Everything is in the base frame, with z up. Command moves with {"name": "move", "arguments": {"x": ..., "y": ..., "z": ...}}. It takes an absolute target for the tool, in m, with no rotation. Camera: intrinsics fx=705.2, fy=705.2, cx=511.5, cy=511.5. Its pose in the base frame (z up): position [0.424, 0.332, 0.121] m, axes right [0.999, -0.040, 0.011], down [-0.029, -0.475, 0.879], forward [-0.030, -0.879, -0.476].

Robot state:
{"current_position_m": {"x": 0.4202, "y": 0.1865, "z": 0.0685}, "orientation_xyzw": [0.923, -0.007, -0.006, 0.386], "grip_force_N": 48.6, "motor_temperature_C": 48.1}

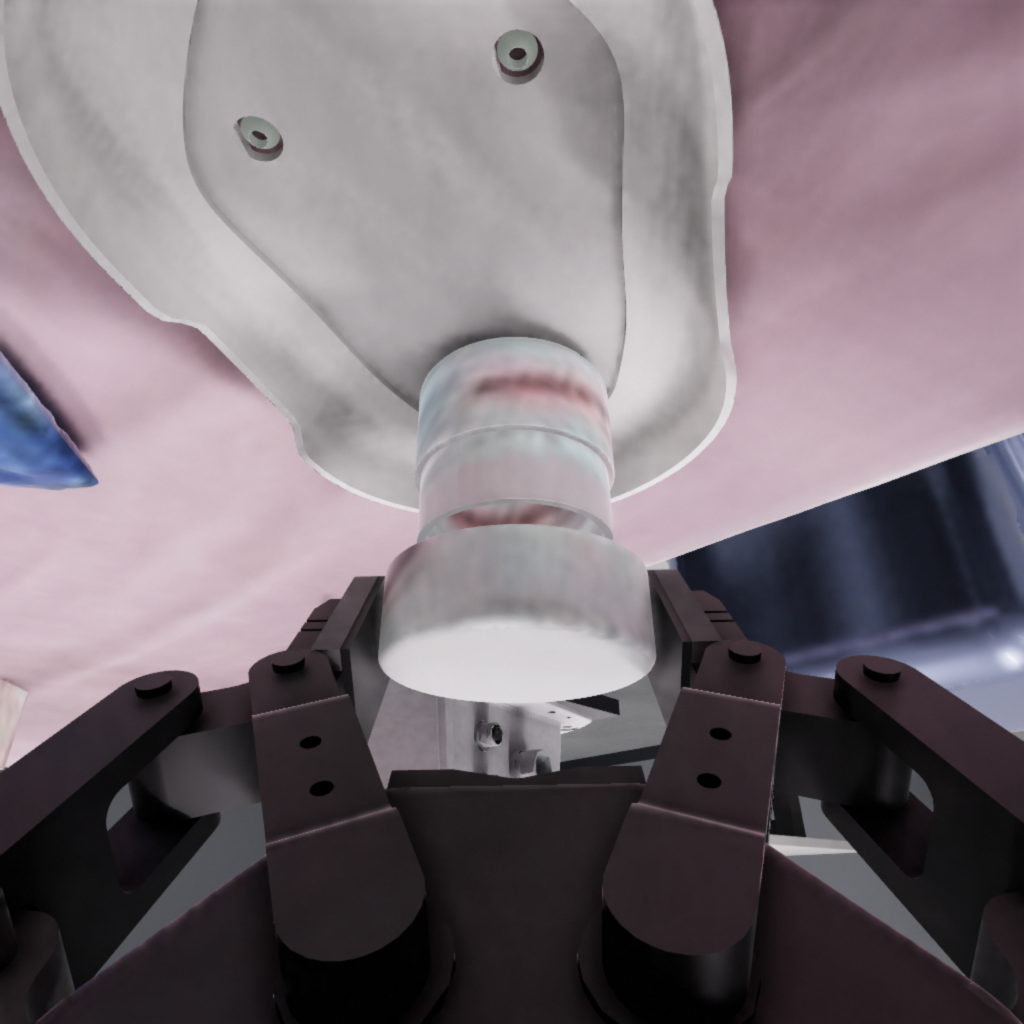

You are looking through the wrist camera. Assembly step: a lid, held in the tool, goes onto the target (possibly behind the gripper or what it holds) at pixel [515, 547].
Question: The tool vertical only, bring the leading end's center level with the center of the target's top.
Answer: {"name": "move", "arguments": {"x": 0.4202, "y": 0.1865, "z": 0.0565}}
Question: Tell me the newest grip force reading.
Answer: 48.6 N
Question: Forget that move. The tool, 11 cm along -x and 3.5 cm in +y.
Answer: {"name": "move", "arguments": {"x": 0.3102, "y": 0.2215, "z": 0.0685}}
